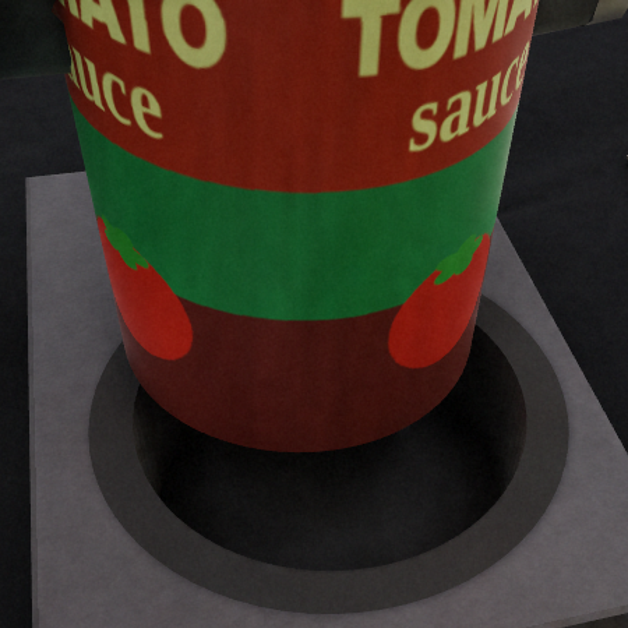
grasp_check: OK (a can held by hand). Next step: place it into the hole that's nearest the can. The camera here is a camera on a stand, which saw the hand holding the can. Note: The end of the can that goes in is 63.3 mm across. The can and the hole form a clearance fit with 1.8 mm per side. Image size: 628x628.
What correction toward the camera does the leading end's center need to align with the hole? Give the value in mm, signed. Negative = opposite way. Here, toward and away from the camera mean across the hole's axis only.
+20
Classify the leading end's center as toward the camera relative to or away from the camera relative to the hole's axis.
away
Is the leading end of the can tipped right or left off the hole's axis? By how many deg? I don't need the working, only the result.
1° left
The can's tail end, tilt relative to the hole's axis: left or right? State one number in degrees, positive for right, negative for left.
+1
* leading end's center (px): (300, 320)
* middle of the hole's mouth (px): (332, 403)
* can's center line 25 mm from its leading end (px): (299, 206)
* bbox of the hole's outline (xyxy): [134, 275, 525, 571]
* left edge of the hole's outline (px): (133, 407)
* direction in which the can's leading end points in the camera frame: [-0.06, 0.63, 0.77]
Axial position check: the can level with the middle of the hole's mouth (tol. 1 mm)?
yes
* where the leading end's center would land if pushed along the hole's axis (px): (300, 324)
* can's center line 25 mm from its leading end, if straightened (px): (295, 206)
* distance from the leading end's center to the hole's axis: 20 mm
